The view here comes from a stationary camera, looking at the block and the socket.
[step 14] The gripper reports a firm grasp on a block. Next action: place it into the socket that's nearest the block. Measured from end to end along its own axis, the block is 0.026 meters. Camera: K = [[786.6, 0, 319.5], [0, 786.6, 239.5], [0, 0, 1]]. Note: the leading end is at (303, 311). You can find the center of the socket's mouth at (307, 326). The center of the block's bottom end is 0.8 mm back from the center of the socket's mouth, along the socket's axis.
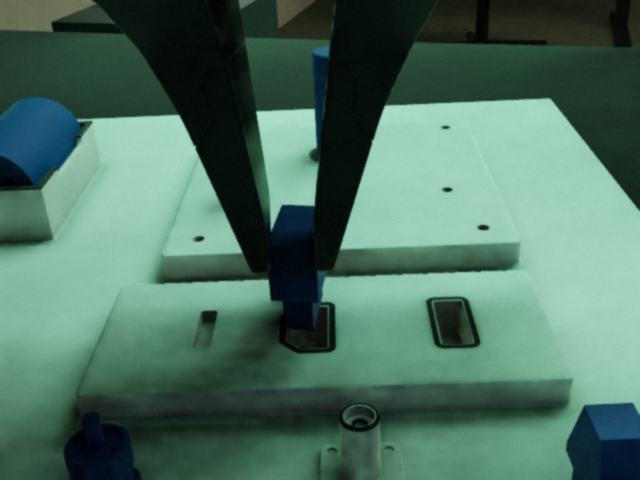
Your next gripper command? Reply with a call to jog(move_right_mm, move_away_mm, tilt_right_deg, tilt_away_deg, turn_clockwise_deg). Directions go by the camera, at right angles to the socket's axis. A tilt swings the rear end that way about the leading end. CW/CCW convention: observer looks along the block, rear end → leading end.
jog(0.8, -6.2, 0, 2, 0)
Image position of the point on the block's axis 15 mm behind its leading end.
(300, 263)
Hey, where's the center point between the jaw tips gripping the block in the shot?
(299, 264)
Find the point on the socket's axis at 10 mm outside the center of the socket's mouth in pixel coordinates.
(305, 293)
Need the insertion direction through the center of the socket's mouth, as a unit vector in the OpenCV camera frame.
[0.05, 0.88, 0.47]
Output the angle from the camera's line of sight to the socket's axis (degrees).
56
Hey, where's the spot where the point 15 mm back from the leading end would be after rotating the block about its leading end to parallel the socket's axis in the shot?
(300, 262)
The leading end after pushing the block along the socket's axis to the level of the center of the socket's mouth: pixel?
(303, 313)
